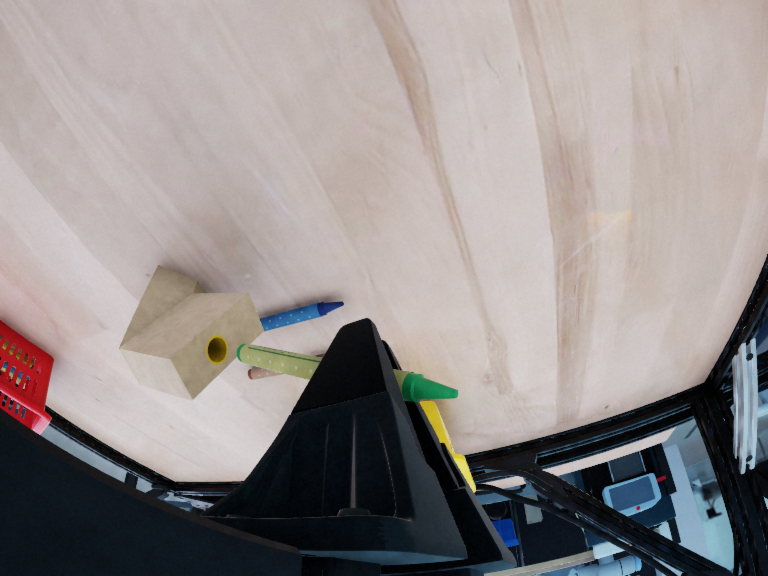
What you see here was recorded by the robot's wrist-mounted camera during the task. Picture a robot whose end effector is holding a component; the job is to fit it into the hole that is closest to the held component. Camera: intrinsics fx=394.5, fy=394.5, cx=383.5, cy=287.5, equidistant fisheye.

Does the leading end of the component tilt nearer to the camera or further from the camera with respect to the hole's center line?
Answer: further
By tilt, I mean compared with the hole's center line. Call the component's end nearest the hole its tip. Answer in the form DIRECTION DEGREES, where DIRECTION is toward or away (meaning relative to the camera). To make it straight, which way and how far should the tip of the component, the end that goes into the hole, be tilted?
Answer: toward 11
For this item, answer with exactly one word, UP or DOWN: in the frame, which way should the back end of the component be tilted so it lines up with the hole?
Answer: UP
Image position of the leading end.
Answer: x=243, y=352
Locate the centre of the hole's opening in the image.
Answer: x=217, y=349
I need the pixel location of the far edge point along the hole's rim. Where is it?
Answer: x=226, y=351
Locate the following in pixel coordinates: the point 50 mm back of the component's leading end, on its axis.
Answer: x=333, y=372
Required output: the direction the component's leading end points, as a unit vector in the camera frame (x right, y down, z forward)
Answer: [-0.80, 0.00, 0.60]
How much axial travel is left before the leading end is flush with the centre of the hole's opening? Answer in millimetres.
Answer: 17 mm
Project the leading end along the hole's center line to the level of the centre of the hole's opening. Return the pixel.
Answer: x=217, y=349
